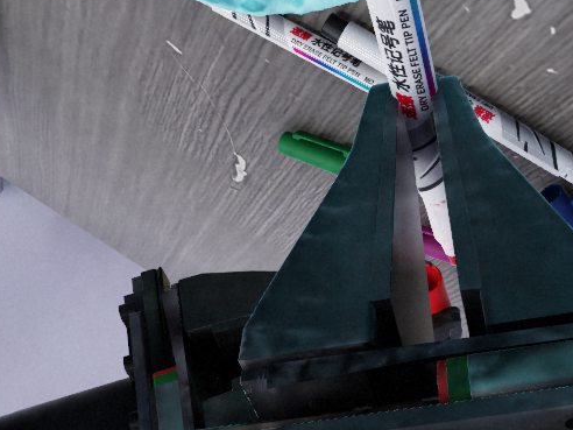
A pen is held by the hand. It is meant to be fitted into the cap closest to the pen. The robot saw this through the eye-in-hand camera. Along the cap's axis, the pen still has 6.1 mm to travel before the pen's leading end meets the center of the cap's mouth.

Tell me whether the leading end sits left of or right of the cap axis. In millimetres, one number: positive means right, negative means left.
+10

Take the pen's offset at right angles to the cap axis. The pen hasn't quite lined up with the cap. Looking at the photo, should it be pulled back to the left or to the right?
It should be pulled back to the left.

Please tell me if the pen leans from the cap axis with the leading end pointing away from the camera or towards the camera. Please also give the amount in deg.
0.4° away

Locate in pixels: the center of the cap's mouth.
(423, 278)

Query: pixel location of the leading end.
(455, 263)

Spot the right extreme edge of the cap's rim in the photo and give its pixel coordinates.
(438, 274)

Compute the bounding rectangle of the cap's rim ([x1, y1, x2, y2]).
[408, 265, 439, 292]

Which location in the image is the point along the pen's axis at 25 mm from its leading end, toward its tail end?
(443, 212)

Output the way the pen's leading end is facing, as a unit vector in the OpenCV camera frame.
[0.16, 0.59, 0.79]

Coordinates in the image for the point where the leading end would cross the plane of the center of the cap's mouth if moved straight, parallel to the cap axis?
(458, 275)

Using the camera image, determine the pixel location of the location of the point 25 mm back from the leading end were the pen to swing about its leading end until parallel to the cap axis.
(443, 211)
